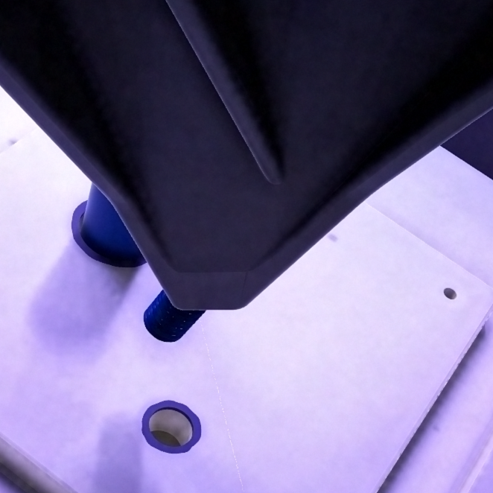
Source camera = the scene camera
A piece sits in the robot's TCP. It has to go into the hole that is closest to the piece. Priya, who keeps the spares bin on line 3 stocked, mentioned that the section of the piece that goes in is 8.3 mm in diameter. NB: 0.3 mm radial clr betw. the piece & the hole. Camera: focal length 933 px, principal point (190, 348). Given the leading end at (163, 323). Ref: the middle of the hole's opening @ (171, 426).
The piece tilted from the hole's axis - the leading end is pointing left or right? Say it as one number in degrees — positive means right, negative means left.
-13

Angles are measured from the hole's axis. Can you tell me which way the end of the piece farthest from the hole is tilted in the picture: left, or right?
Right

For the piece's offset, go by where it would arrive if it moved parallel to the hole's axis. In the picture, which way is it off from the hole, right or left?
left

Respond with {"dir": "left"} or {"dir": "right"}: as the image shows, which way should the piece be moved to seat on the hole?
{"dir": "right"}

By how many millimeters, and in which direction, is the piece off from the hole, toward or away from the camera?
7.5 mm away from the camera

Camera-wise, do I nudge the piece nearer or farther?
nearer

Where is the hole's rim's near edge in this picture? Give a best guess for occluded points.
(163, 444)

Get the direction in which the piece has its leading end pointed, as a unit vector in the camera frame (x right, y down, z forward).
[-0.45, 0.47, 0.76]

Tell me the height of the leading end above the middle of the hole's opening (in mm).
18.9

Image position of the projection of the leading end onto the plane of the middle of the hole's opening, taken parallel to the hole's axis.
(141, 379)
